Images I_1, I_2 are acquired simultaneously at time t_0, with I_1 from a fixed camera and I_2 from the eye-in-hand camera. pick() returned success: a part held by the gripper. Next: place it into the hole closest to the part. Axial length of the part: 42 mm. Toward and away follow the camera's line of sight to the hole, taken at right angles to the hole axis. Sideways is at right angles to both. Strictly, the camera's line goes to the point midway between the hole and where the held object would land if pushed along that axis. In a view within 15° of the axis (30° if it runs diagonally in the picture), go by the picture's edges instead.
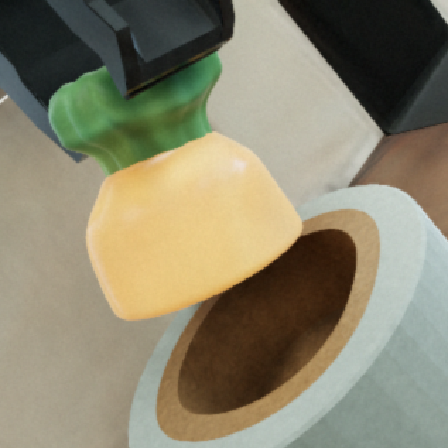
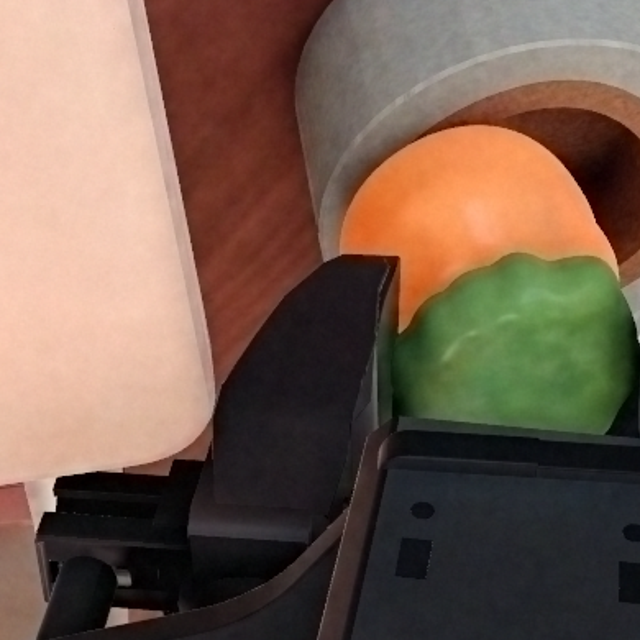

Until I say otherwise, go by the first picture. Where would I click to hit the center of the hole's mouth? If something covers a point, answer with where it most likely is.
(266, 316)

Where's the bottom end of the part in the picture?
(213, 271)

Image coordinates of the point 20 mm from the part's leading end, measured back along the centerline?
(167, 175)

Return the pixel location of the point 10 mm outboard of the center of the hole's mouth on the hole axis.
(230, 279)

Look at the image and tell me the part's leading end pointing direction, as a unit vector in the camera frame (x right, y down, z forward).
[0.41, 0.90, 0.17]

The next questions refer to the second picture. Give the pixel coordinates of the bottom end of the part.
(470, 244)

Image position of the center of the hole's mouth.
(534, 211)

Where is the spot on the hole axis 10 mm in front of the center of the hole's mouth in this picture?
(550, 258)

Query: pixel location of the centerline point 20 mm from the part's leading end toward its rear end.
(493, 309)

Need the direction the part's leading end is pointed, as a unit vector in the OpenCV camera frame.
[-0.04, -0.34, 0.94]

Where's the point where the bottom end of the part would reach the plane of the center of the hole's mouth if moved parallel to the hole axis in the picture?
(459, 205)

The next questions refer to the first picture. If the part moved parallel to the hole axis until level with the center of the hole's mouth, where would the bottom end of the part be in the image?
(242, 299)

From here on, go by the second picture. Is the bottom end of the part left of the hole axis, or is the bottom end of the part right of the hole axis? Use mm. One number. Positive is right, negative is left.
-10.8

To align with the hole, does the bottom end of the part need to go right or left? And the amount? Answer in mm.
10.8 mm right

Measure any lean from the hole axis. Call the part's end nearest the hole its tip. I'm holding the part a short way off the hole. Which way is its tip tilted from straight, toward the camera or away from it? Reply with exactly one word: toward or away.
away

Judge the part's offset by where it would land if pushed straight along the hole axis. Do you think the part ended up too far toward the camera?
Yes

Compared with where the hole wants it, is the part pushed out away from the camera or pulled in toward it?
Pulled in
